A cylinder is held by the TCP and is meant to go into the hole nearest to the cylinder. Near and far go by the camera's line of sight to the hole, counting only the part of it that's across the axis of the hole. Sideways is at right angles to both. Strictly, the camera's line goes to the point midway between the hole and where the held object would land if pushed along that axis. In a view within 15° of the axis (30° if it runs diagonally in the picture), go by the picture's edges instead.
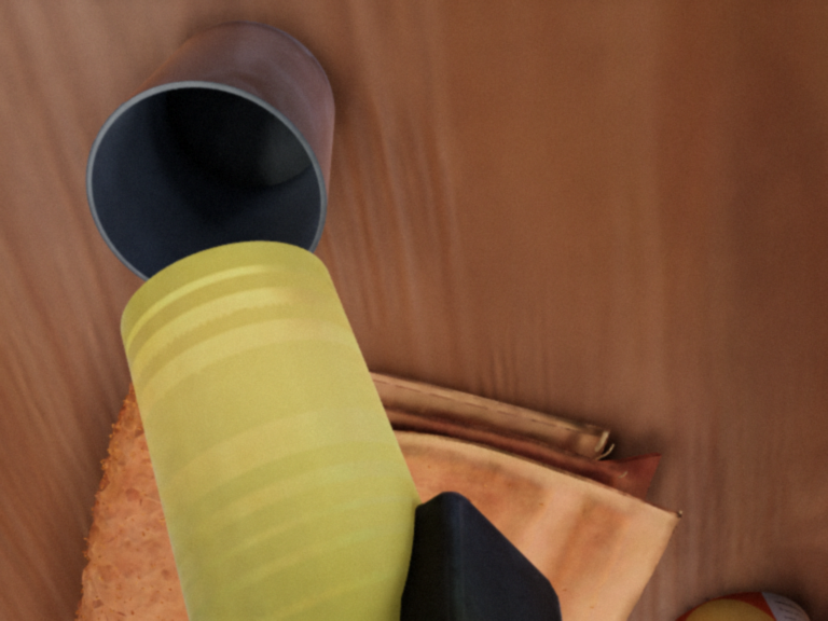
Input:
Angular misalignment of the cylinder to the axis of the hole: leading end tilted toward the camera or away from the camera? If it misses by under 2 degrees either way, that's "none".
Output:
Toward
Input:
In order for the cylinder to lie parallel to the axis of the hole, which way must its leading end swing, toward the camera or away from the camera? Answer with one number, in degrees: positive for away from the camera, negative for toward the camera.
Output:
+19
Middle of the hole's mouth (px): (208, 200)
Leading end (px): (229, 308)
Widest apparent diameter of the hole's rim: 234 px
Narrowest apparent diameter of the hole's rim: 204 px
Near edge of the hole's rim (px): (245, 97)
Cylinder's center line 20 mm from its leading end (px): (269, 432)
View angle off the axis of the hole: 24 degrees
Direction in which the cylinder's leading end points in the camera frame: [-0.37, -0.80, 0.47]
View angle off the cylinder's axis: 57 degrees
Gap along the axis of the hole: 41.0 mm
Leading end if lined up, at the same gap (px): (158, 309)
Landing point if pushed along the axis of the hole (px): (262, 199)
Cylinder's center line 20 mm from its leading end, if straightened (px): (205, 390)
